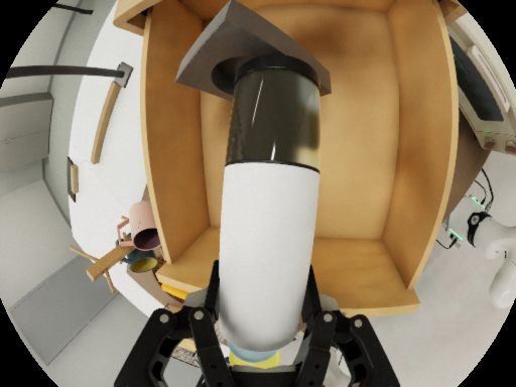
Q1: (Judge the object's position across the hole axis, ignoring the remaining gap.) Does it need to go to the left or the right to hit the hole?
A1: left
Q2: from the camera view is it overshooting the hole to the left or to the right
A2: to the right
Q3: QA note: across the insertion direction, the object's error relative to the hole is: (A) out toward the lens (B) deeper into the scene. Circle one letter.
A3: A
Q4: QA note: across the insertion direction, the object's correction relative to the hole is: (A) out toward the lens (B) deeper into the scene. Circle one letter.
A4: B
